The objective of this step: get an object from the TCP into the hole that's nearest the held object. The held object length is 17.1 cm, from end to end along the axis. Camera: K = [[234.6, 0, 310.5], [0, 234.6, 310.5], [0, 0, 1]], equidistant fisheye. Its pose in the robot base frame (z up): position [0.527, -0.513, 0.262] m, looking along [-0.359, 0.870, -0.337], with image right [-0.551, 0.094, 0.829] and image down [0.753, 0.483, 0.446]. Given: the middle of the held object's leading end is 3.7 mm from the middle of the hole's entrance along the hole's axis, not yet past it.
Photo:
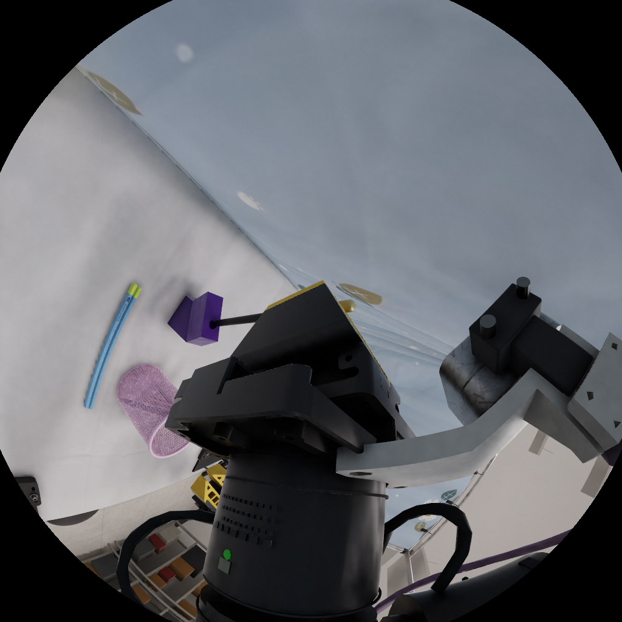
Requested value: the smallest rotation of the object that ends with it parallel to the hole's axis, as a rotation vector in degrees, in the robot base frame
[0, -9, -7]
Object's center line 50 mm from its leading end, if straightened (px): (245, 312)
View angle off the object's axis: 25.2 degrees
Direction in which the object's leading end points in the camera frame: [-0.74, 0.10, 0.67]
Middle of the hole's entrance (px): (212, 324)
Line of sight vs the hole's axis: 33.0 degrees
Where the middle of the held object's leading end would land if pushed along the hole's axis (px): (215, 324)

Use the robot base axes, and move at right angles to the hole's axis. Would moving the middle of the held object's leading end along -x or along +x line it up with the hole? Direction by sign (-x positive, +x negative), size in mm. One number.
-3.1

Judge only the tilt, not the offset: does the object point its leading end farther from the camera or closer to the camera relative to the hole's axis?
Farther

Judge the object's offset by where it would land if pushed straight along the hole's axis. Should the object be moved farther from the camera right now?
No

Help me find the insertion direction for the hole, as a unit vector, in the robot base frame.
[0.43, 0.52, -0.74]
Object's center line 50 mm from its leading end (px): (240, 320)

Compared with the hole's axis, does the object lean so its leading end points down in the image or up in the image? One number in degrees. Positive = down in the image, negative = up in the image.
-5.9

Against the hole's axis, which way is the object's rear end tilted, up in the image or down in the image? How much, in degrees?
Down, 5.9 degrees
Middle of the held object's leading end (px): (217, 323)
